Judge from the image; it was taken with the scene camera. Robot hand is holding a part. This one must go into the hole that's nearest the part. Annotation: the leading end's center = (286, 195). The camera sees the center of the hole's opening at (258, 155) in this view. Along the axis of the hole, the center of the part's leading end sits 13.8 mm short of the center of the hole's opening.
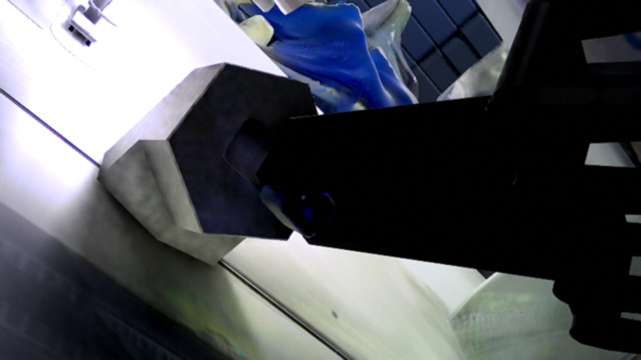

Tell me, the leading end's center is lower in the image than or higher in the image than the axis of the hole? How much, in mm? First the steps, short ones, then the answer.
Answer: Leading end at (286, 195), hole at (258, 155)
Gap along the axis ≈ 13.8 mm
Pushed straight in, it lands at (264, 192)
Its miss has a component of 36.7 px down in the image
Scale that way ≈ 3.14 px/mm
Offset = 36.7 / 3.14 = 11.7 mm
=> Lower, 11.7 mm
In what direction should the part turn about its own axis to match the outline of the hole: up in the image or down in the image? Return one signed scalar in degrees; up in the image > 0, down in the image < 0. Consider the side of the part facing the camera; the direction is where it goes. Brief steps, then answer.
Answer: Across its leading end, its midline runs from (271, 212) to (301, 179)
Matched to the hole, that would run from (272, 213) to (299, 178)
So it's rolled about 5° up in the image
=> -5
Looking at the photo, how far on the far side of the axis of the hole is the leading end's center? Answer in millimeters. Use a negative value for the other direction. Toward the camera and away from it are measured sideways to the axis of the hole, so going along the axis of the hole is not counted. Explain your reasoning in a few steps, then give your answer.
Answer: Leading end at (286, 195), hole at (258, 155)
Gap along the axis ≈ 13.8 mm
Pushed straight in, it lands at (264, 192)
Its miss has a component of 9.3 px farther from the camera
Scale that way ≈ 2.76 px/mm
Offset = 9.3 / 2.76 = 3.4 mm
=> 3.4
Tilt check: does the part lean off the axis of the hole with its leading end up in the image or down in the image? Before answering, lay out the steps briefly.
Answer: Leading end at (286, 195)
10 mm back along its center line: (302, 203)
If it were straight, that would be at (304, 198)
The difference has a component of 5.5 px down in the image
At about 3.45 px/mm, that's 5.5 / 3.45 = 1.6 mm
Its rear end leans asin(1.6 / 10) = 9° that way, so its leading end points up in the image
=> Up
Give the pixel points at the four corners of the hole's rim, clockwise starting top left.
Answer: (250, 112), (295, 153), (265, 196), (218, 156)
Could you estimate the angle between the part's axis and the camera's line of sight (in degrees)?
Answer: 32°
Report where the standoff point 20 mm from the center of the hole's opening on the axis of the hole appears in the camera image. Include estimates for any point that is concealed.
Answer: (291, 156)
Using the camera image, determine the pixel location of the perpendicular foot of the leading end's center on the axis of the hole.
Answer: (280, 156)
